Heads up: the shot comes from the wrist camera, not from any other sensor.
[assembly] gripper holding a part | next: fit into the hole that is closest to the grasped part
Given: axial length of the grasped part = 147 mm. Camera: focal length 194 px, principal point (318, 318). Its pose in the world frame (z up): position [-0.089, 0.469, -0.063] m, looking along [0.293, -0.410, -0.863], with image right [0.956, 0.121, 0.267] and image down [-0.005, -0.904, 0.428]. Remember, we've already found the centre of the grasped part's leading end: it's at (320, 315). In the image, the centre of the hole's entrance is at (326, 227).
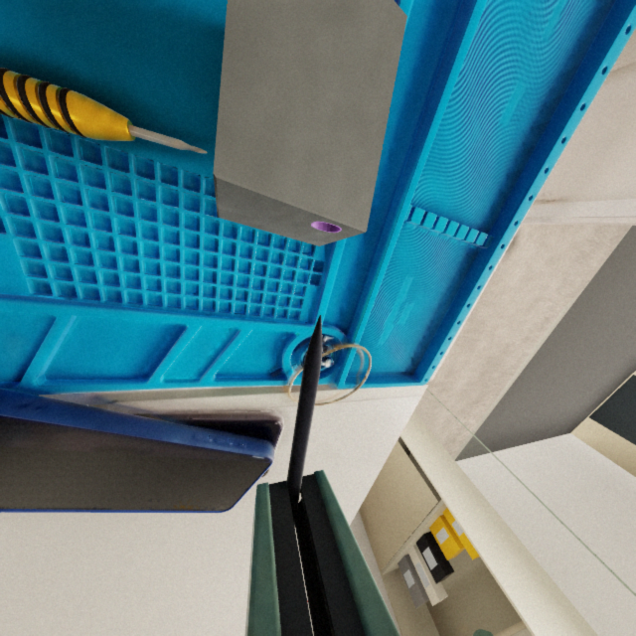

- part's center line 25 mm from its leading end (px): (310, 380)
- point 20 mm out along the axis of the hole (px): (316, 290)
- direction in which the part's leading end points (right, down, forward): [0.15, -0.97, -0.21]
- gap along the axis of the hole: 28 mm
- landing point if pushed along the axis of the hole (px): (334, 230)
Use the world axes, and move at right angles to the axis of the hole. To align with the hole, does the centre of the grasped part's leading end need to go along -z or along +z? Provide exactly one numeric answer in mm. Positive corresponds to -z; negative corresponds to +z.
-1
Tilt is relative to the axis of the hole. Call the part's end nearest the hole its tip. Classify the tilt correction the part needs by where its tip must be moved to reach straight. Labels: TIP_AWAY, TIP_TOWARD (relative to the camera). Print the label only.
TIP_AWAY
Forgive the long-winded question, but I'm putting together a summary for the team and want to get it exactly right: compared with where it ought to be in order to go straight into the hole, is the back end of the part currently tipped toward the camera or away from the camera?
Away
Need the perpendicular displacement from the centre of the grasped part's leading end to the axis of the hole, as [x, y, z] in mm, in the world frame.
[-3.2, 0.6, 0.6]
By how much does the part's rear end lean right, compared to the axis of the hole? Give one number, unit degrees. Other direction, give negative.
1
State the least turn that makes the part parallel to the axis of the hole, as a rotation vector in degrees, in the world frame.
[-4, 0, -2]
